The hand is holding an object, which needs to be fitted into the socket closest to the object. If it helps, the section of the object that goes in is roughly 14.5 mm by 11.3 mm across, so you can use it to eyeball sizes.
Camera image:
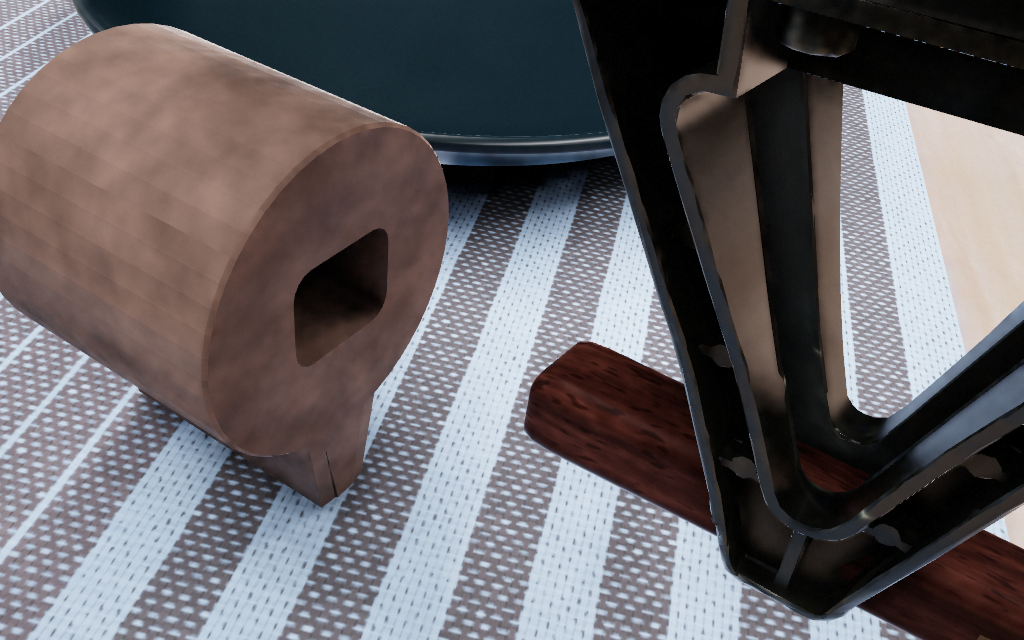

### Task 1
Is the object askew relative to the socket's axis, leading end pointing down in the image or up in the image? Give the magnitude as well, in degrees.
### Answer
1° down
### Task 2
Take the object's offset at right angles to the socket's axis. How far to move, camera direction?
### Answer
1.6 mm toward the camera.
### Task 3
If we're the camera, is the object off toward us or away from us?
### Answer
away from us
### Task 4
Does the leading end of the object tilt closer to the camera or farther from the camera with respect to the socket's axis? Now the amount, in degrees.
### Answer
1° farther
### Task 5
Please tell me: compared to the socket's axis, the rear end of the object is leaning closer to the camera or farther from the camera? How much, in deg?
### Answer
1° closer
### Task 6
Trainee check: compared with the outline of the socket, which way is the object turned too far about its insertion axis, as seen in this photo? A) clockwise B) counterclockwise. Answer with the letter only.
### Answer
A
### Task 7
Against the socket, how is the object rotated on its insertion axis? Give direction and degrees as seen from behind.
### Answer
Clockwise 7°
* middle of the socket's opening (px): [343, 297]
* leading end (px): [549, 384]
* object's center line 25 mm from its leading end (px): [721, 469]
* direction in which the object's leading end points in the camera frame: [-0.83, -0.40, 0.40]
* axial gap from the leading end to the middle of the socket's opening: 33.3 mm
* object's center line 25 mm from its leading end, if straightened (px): [720, 472]
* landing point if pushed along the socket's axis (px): [356, 284]
